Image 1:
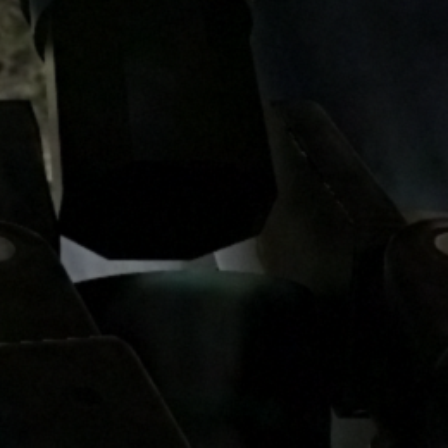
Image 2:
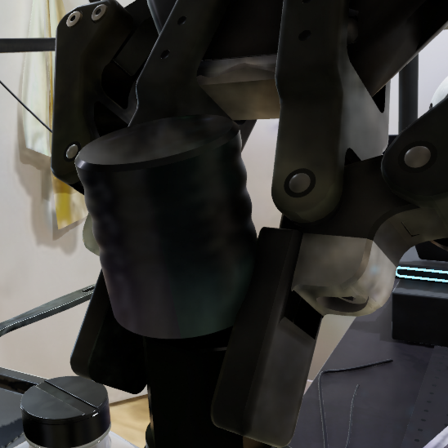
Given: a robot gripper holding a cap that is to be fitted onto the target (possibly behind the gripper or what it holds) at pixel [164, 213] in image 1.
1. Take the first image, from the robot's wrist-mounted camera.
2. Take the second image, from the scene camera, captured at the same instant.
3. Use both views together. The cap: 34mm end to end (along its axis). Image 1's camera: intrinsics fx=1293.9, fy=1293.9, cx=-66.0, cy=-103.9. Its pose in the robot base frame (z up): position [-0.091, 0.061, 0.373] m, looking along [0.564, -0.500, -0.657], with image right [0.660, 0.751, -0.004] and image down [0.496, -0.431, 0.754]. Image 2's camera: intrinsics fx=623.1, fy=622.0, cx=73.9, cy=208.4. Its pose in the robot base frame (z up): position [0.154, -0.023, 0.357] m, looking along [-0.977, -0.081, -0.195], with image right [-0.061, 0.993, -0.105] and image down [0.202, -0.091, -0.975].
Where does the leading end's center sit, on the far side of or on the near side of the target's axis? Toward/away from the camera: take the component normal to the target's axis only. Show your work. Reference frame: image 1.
Image 1: leading end at (172, 303), target at (164, 213)
Image 2: leading end at (186, 296), target at (200, 327)
Let g be the gap along the axis, d the offset away from image 1's camera, and s the offset to the right in image 1
s ≈ -0.4 mm
In image 1 it looks 9.8 mm out along the axis: 0.89 g + 0.45 d = 9.8
In image 2 it looks 6.4 mm out along the axis: 0.92 g - 0.35 d - 0.16 s = 6.4
Solving: g = 8.7 mm, d = 4.7 mm
So: Far side
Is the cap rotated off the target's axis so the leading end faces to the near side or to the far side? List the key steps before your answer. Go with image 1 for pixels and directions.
Leading end at (172, 303)
10 mm back along its center line: (180, 397)
If it were straight, that would be at (183, 393)
The difference has a component of 6.4 px to the far side
At about 3.37 px/mm, that's 6.4 / 3.37 = 1.9 mm
Its back end leans asin(1.9 / 10) = 11° that way, so its leading end points to the near side
So: Near side
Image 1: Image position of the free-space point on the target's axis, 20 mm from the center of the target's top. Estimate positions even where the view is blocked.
(186, 389)
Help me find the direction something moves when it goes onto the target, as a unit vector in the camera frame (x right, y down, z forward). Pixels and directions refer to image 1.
[0.00, -0.75, 0.66]
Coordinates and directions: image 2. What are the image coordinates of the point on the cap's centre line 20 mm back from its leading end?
(168, 206)
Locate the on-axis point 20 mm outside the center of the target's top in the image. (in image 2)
(194, 236)
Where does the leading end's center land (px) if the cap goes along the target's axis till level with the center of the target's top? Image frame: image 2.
(189, 335)
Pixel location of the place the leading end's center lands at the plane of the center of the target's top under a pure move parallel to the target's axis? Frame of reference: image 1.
(163, 232)
